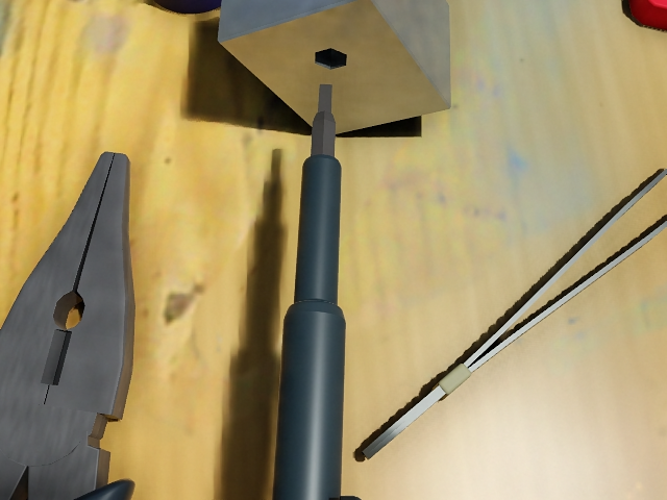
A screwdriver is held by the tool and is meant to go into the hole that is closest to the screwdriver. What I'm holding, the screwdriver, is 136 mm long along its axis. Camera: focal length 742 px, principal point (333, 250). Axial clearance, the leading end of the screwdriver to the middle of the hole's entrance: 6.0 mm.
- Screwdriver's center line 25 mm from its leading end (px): (320, 199)
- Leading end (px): (325, 84)
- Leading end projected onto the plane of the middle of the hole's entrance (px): (327, 58)
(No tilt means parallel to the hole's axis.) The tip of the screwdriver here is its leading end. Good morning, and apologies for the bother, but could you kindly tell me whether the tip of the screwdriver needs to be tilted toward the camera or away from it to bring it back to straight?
Toward
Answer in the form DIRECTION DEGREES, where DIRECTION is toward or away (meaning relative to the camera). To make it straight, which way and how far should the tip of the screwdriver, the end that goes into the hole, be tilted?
toward 5
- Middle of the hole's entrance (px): (330, 59)
